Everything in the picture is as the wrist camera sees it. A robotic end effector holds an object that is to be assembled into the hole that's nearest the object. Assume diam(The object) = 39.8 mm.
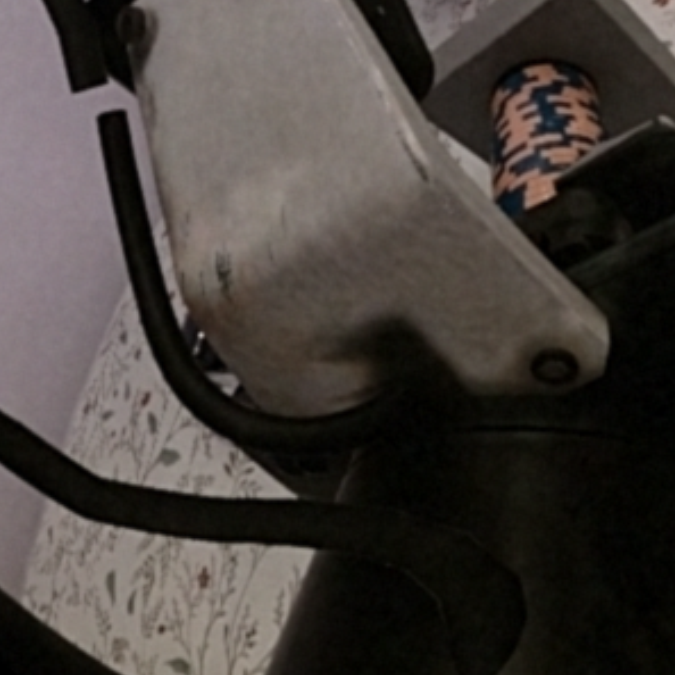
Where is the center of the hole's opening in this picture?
[545, 101]
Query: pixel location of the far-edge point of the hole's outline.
[546, 140]
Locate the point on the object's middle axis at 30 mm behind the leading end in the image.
[553, 163]
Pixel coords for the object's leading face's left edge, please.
[490, 115]
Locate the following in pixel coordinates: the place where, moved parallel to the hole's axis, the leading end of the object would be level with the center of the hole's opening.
[544, 101]
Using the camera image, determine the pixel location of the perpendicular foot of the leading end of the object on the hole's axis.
[545, 112]
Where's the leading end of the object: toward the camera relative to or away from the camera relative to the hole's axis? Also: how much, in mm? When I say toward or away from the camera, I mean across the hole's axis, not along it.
0 mm
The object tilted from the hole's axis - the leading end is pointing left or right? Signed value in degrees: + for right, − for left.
-4
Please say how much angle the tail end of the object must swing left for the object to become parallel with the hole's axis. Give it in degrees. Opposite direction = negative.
4
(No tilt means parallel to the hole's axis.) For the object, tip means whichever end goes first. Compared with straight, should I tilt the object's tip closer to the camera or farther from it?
Closer to the camera.
